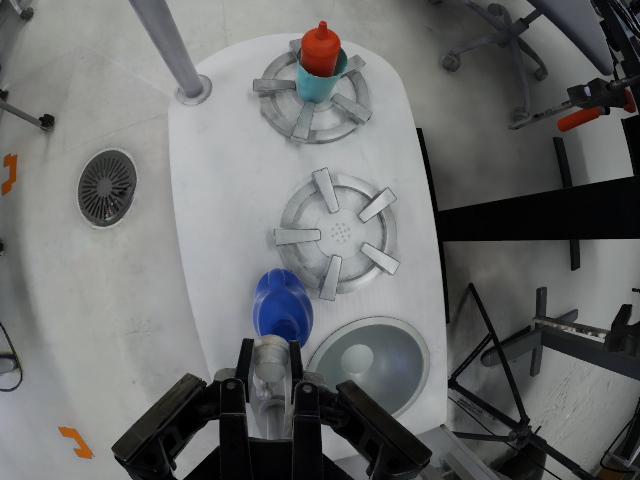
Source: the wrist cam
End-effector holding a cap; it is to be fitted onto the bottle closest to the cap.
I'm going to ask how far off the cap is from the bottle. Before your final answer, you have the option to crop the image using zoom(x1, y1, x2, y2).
zoom(230, 300, 330, 400)
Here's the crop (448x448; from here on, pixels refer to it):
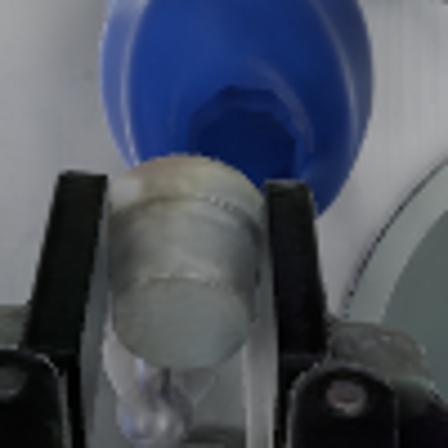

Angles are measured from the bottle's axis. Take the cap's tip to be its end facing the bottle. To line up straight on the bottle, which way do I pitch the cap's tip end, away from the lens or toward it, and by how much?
Away from the lens, 17°

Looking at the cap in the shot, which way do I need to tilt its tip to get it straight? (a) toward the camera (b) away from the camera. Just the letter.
b

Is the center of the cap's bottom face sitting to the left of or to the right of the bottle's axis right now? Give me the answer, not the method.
left

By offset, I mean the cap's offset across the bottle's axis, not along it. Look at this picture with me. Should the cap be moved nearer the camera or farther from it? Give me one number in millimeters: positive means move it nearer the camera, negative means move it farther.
+4.6 mm

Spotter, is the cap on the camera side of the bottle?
No

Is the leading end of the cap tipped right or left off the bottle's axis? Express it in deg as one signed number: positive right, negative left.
2

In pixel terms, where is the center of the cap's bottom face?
(185, 217)

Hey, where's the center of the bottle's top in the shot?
(246, 156)

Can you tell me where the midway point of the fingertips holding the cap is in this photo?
(184, 225)

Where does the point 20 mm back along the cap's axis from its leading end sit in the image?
(180, 307)

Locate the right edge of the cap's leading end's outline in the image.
(268, 217)

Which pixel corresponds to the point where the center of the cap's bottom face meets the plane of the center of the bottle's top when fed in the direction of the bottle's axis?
(185, 184)

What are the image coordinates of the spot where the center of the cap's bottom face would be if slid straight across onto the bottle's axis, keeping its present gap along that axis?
(249, 188)
